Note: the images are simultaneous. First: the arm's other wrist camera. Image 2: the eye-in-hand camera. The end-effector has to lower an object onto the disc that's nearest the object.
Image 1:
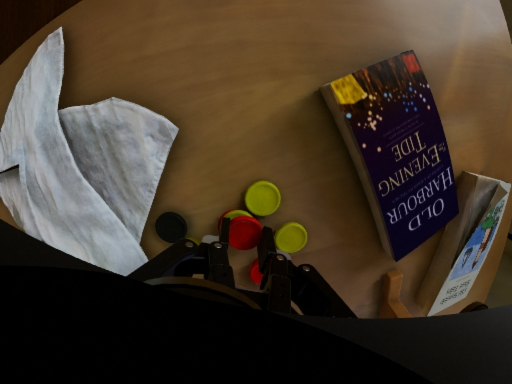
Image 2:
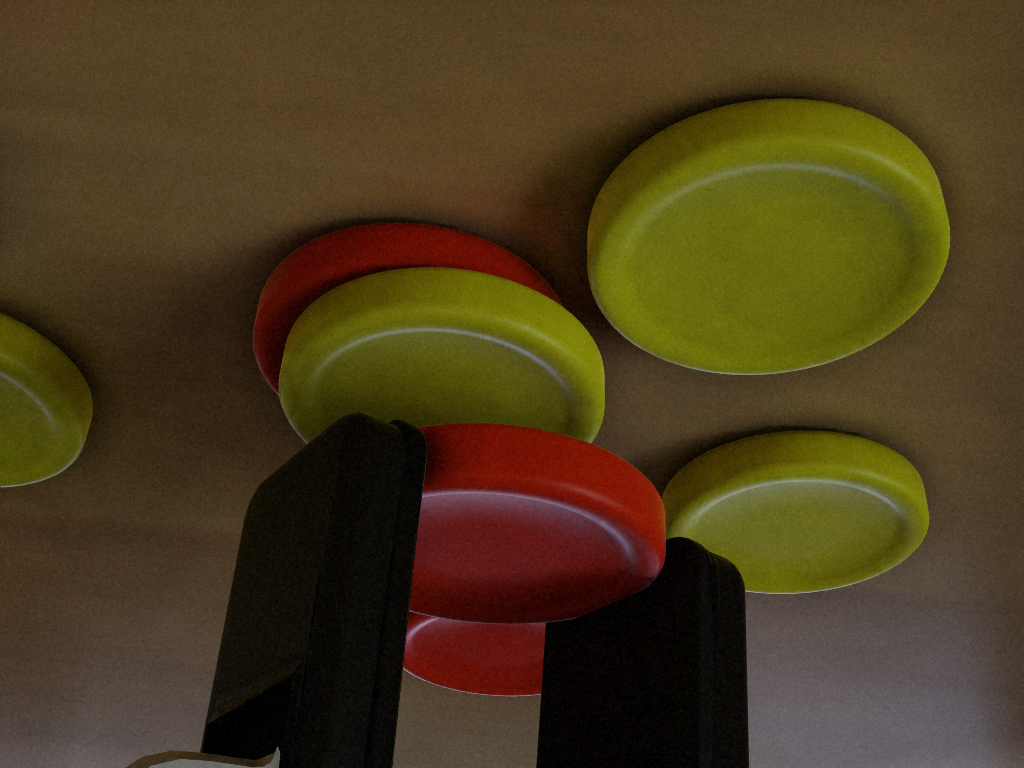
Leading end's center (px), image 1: x=243, y=231
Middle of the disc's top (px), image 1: x=238, y=228
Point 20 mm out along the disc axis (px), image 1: x=237, y=239
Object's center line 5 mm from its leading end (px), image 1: x=243, y=234
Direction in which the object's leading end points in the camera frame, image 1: [-0.06, -0.37, 0.93]
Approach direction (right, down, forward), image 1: [-0.05, -0.31, 0.95]
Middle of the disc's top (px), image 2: x=441, y=415
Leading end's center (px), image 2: x=491, y=505
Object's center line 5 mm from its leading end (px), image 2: x=488, y=555
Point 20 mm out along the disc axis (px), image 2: x=423, y=603
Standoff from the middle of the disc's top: 10 mm
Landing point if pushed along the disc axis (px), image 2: x=496, y=416
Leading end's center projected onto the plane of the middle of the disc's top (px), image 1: x=243, y=226
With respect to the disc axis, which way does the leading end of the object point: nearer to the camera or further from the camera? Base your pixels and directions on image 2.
Nearer
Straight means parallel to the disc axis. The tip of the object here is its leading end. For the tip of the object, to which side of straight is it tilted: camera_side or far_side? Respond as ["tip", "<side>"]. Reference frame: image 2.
["tip", "camera_side"]
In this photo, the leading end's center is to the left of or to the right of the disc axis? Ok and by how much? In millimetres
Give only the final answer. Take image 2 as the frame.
5 mm right
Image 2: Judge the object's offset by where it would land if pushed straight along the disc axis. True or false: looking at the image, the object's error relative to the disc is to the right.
True
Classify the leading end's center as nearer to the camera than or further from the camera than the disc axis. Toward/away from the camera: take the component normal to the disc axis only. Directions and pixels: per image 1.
Nearer
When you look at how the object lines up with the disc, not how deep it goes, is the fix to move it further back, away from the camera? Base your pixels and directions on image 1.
Yes
